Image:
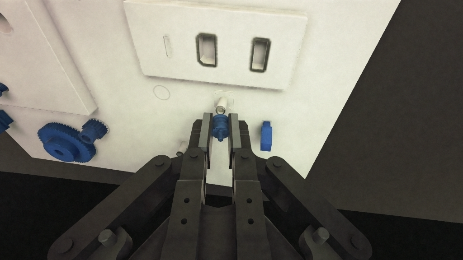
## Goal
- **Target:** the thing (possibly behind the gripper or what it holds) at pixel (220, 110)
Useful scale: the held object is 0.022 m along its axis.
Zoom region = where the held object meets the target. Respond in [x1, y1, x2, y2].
[170, 80, 270, 180]
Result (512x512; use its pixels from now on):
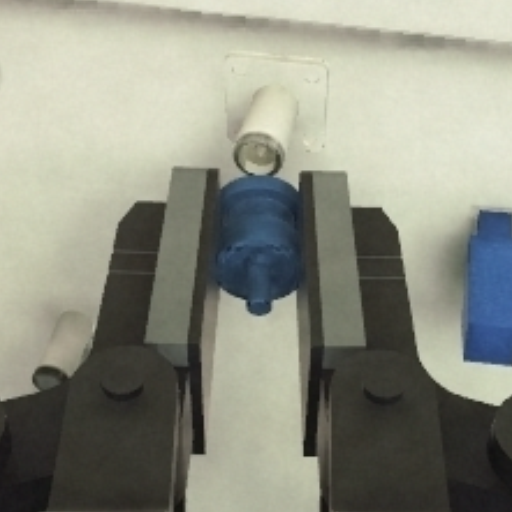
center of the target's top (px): (257, 158)

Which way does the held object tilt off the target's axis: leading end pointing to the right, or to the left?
left

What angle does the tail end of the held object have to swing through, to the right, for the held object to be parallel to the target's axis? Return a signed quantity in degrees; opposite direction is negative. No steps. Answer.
-10.2

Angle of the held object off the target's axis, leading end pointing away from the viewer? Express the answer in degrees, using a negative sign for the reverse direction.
-1.2
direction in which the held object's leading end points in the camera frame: [-0.03, -0.72, 0.70]
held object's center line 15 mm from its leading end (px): (258, 274)
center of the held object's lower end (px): (259, 205)

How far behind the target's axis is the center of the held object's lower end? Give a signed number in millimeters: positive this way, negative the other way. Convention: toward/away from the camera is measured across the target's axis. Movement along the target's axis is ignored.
3.0

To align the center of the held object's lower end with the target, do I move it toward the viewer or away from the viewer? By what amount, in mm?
toward, 3.0 mm
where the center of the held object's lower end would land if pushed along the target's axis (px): (267, 176)
